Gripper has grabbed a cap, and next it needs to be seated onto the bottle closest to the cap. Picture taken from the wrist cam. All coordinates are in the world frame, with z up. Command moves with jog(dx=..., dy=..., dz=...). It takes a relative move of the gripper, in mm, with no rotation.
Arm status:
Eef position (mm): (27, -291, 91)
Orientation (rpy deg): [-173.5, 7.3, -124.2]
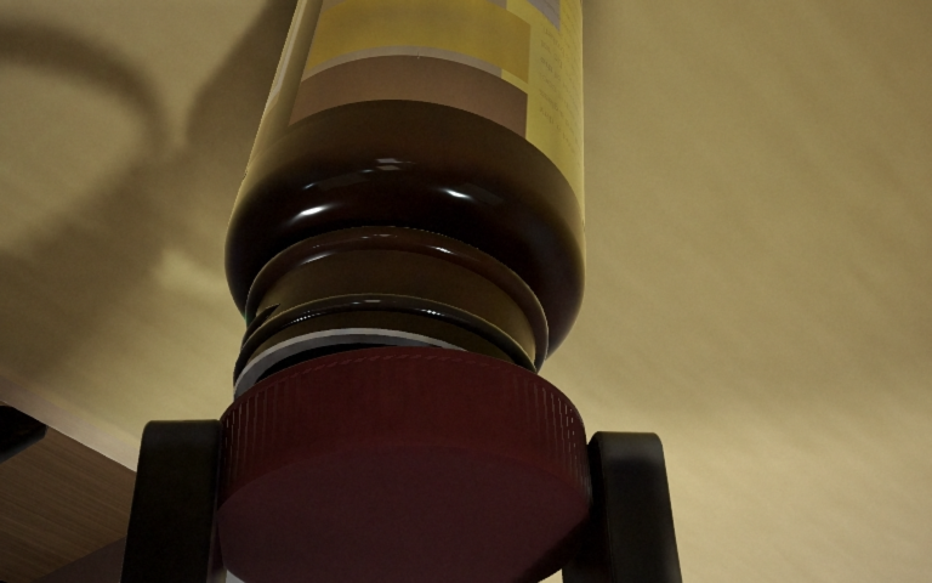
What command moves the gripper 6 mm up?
jog(dx=0, dy=0, dz=6)
